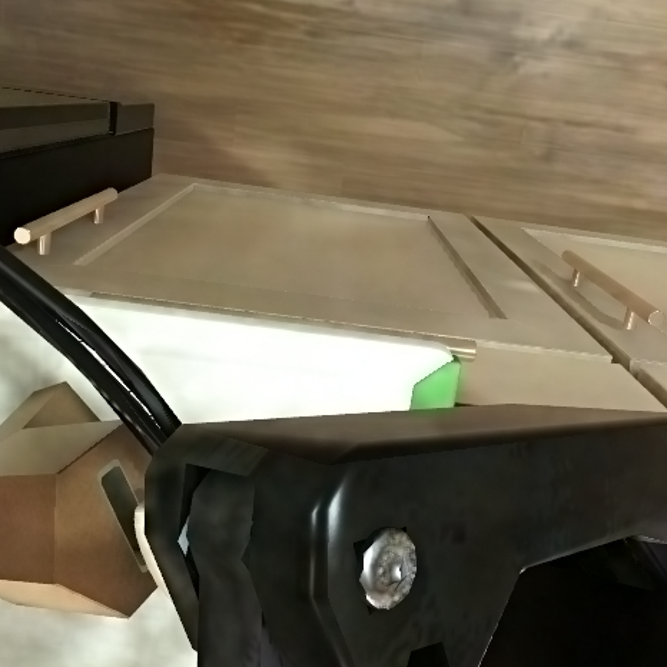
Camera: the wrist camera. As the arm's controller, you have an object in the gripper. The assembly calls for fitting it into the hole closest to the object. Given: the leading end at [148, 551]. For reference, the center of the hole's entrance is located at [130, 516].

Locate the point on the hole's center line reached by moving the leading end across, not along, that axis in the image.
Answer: [161, 516]

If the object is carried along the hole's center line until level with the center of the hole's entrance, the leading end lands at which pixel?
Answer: [116, 549]

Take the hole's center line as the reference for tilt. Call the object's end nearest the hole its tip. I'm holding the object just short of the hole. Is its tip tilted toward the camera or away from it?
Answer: Toward the camera.

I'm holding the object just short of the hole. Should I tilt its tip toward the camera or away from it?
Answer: Away from the camera.

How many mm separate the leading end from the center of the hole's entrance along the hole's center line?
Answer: 12.2 mm

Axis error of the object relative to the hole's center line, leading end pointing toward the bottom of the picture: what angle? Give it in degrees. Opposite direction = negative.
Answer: 6

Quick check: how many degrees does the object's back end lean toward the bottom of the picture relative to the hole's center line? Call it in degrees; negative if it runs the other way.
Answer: -6

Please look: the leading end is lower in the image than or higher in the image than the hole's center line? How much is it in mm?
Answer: 8.5 mm lower

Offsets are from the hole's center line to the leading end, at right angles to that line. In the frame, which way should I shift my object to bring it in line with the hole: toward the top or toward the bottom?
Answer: top

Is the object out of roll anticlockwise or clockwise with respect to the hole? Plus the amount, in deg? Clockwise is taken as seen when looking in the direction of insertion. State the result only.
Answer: 4 degrees clockwise

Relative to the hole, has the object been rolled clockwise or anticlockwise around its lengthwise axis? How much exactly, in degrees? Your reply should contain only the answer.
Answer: 4 degrees clockwise
